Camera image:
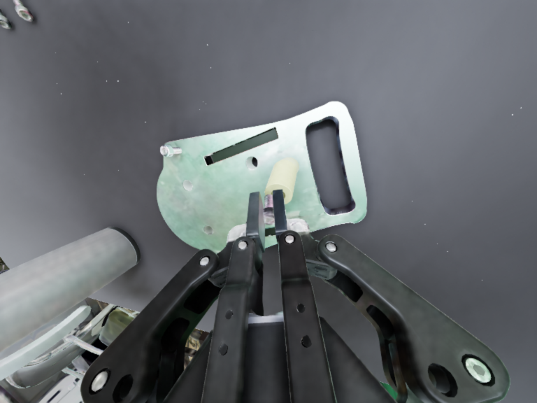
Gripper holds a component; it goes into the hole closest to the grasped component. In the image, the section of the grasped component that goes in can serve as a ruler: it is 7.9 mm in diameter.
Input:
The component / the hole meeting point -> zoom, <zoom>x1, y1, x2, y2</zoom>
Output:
<zoom>230, 160, 330, 260</zoom>
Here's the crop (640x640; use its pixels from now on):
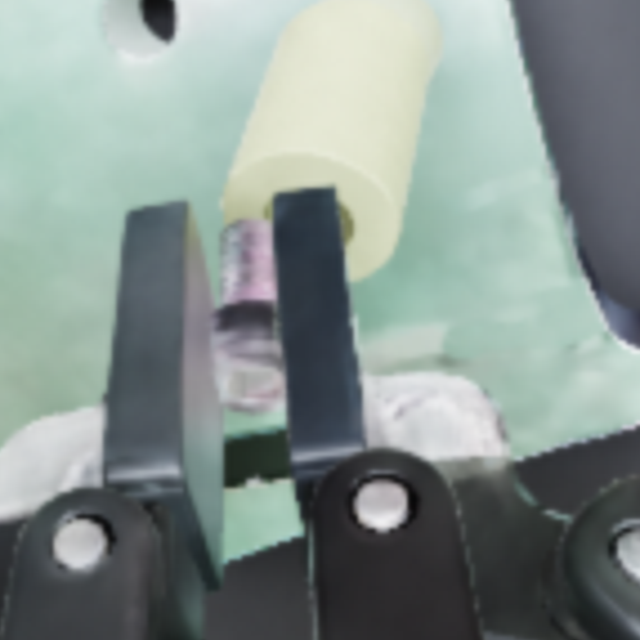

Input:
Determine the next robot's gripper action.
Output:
Swing the component's tail end 14° left and 4° farther from the camera, pivoting on its leading end. Shift the component 6.4 mm right and 4.0 mm closer to the camera. Then push it straight in.

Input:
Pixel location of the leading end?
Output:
(250, 240)

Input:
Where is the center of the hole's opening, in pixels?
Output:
(308, 222)

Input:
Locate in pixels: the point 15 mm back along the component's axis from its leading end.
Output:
(253, 327)

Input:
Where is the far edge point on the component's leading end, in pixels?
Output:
(245, 262)

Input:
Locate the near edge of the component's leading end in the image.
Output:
(256, 217)

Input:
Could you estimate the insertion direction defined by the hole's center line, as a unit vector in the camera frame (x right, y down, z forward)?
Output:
[0.23, -0.70, 0.68]

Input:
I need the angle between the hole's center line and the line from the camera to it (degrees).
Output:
44

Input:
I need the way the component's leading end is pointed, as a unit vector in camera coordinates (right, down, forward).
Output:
[-0.02, -0.70, 0.71]

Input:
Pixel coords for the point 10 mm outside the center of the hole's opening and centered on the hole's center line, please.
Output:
(293, 278)

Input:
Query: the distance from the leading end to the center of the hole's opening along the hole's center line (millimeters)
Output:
2.1

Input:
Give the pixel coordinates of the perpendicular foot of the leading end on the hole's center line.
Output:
(305, 233)

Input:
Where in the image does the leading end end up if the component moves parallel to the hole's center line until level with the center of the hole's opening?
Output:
(254, 229)

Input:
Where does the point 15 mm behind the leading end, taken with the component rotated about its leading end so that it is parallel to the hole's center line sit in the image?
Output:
(222, 327)
